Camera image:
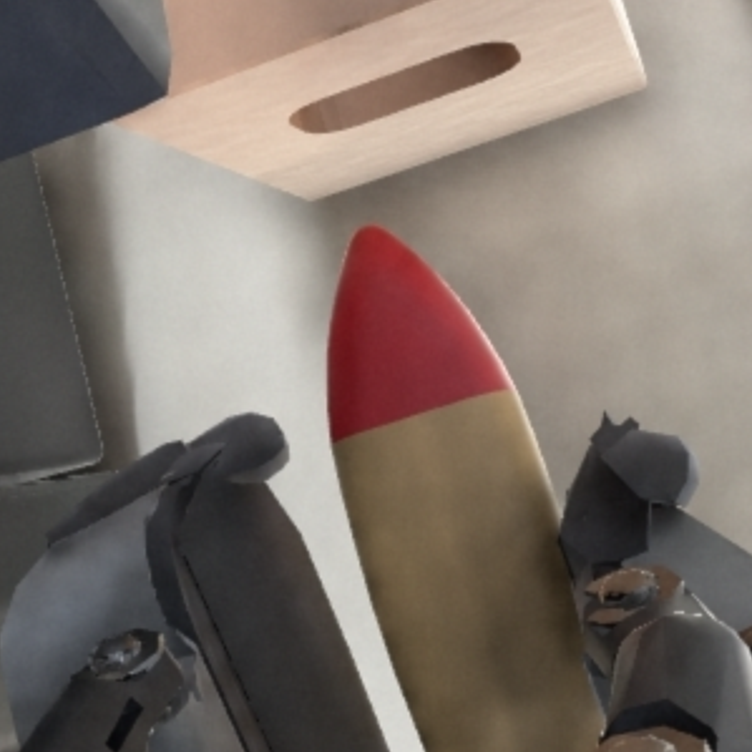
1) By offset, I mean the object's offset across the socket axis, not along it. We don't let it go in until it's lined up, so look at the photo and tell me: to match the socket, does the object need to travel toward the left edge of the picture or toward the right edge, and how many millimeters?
Toward the right edge, 9.5 mm
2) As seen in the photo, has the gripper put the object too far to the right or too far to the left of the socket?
It has put it too far to the left.
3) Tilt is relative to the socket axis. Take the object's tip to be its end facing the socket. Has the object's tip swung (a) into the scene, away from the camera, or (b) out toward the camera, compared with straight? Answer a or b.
a
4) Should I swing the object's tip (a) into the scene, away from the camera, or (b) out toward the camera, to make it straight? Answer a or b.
b
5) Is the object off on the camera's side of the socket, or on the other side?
the camera's side
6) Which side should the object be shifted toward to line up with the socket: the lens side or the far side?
the far side
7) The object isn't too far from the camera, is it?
No, it isn't.
